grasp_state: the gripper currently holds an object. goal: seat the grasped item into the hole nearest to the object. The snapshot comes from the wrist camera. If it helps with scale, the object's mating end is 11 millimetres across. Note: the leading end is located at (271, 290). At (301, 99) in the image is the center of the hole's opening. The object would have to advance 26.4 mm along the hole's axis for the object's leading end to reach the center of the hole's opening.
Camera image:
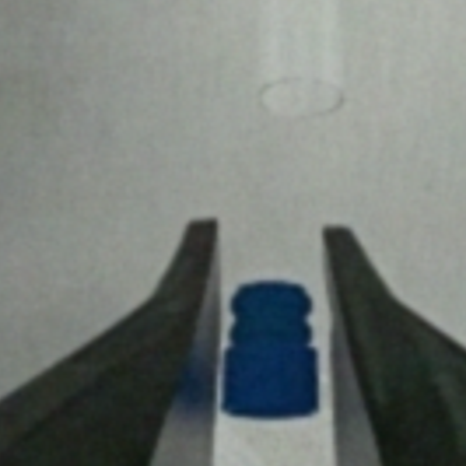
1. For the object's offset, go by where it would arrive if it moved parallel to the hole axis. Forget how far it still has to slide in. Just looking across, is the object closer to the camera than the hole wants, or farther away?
farther away
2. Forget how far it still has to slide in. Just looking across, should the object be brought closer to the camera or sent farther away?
closer
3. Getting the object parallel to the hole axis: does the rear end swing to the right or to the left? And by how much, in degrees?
0°
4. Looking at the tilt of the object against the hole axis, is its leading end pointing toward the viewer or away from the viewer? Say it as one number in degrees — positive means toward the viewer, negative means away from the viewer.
2
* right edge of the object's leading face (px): (312, 289)
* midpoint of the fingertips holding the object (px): (269, 321)
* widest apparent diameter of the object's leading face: 82 px
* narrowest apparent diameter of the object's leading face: 21 px
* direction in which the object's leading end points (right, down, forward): [0.03, -0.86, 0.51]
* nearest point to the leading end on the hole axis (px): (301, 280)
